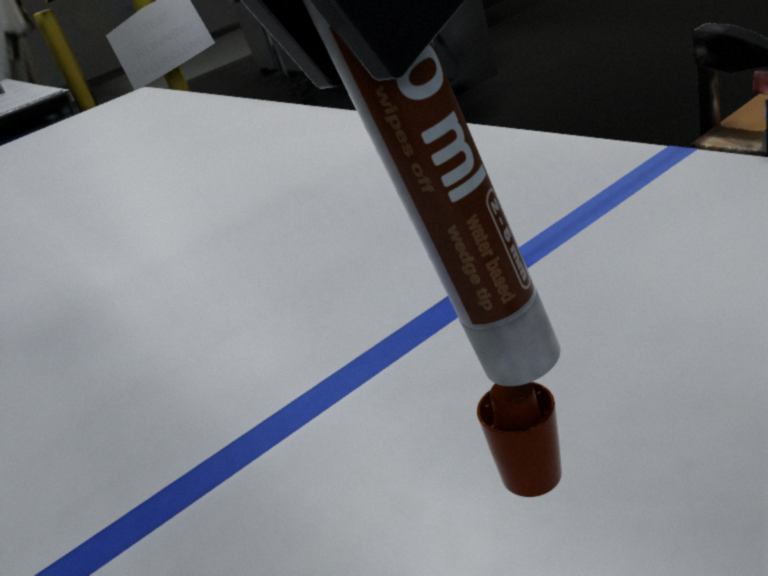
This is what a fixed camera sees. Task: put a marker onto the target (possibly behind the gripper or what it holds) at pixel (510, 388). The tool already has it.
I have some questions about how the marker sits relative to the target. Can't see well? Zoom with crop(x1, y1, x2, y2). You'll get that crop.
crop(430, 180, 700, 450)
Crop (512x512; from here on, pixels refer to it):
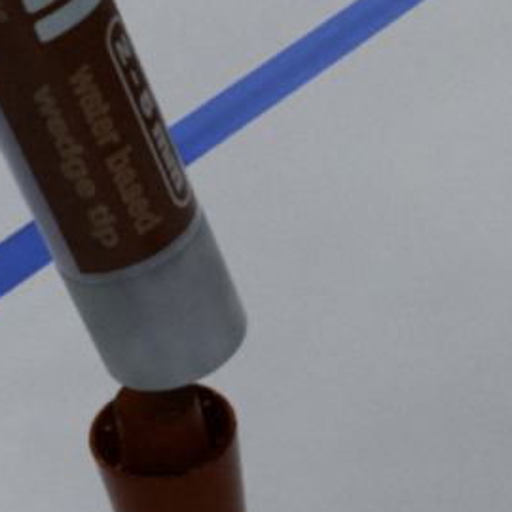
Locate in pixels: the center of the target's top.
(153, 395)
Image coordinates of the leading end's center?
(175, 340)
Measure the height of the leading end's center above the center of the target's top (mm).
7.7 mm
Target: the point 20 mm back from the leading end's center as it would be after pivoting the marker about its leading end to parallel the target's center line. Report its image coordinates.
(143, 198)
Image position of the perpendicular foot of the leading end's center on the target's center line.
(141, 345)
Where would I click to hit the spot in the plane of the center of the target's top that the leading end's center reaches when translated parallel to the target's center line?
(186, 390)
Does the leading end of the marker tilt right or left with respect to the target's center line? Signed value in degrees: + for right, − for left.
+9.4
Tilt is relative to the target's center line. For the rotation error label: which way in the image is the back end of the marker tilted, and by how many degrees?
Left, 9.4°
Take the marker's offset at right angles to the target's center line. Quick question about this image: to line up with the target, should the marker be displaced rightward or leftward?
It should be displaced leftward.
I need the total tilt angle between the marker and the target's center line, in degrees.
9.5°
